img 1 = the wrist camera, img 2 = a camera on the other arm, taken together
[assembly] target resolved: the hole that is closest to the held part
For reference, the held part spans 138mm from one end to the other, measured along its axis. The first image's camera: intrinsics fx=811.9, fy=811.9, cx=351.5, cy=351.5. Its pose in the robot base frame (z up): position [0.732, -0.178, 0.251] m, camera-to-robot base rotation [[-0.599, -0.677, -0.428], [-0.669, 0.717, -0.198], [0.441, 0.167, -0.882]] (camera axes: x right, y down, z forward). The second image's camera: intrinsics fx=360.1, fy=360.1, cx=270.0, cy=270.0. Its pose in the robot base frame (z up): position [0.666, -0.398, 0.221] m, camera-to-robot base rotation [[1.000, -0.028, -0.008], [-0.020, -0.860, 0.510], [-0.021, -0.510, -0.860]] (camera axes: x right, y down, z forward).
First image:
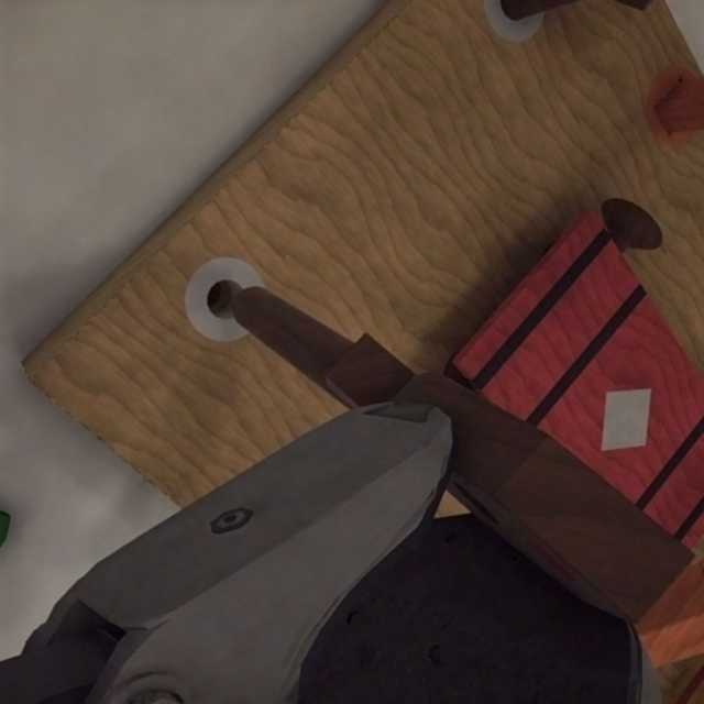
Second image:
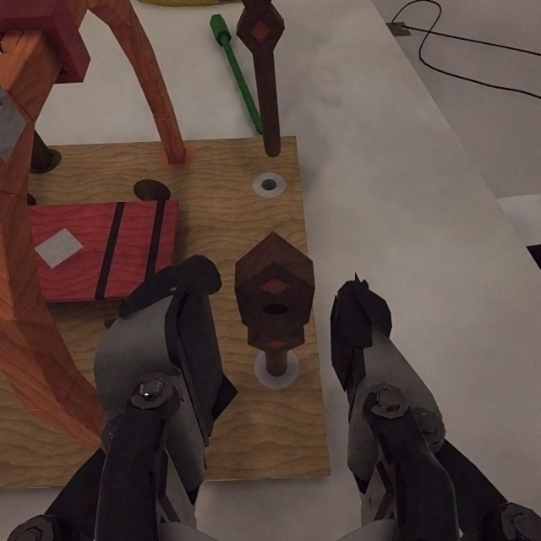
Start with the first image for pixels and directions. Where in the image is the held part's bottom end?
[248, 304]

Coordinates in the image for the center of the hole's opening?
[226, 299]

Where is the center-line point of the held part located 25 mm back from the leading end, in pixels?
[284, 328]

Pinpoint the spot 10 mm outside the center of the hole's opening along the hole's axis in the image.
[237, 303]

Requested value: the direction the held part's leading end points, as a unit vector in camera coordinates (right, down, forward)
[-0.43, -0.27, 0.86]

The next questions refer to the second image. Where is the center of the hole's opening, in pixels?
[269, 184]

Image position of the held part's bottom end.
[273, 153]

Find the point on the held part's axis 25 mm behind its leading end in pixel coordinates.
[269, 118]

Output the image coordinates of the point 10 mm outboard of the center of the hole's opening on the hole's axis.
[268, 174]

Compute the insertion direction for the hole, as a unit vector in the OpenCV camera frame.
[0.02, 0.51, 0.86]

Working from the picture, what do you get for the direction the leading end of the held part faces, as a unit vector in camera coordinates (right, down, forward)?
[0.09, 0.57, 0.82]

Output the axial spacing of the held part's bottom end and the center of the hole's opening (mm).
28.0

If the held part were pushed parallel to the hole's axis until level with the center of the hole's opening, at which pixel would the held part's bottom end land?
[273, 183]

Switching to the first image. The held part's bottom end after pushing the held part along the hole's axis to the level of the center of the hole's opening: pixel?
[216, 292]

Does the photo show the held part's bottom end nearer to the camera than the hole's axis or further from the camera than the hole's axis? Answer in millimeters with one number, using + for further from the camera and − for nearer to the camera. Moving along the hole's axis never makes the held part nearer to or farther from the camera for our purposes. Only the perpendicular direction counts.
-3.5

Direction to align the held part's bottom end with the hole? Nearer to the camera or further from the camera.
Further

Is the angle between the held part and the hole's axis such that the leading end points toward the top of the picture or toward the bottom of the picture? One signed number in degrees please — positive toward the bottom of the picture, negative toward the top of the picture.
-6

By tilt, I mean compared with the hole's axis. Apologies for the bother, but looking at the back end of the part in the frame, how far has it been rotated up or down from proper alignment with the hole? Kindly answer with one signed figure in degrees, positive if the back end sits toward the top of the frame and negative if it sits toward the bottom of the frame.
-6°

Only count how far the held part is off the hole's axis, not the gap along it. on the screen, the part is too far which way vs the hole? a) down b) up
b

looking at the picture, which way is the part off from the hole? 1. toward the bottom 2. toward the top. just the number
2

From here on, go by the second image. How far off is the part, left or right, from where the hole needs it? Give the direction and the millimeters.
3.5 mm right

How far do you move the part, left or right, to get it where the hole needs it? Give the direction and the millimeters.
3.5 mm left
